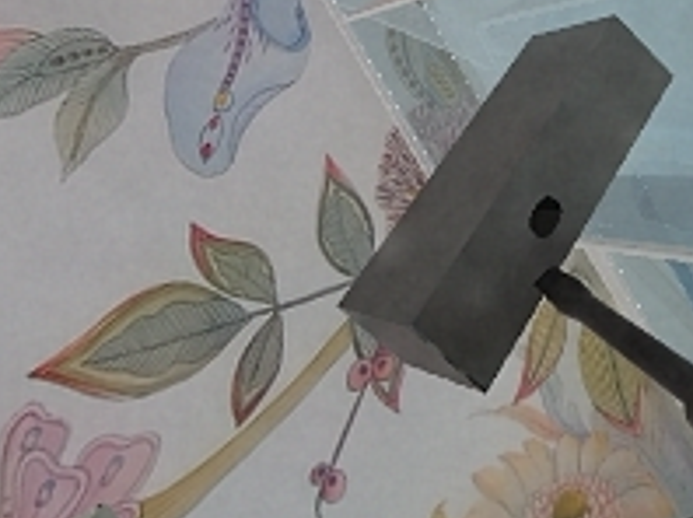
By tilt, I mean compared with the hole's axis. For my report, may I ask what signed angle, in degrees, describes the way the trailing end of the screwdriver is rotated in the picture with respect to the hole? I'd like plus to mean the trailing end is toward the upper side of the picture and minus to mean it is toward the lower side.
-12°
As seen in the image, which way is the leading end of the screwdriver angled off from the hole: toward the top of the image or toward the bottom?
top
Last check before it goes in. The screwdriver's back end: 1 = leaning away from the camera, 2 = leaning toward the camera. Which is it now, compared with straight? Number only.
2
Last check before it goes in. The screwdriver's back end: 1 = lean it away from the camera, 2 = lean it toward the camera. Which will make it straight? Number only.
1
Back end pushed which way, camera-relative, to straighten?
Away from the camera.
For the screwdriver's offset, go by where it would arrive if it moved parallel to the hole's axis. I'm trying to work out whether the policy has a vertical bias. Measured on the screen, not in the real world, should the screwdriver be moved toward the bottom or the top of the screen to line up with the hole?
Top
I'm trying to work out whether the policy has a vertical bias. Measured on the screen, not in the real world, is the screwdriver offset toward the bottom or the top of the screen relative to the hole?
Bottom
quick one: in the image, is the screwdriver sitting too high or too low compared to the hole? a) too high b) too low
b
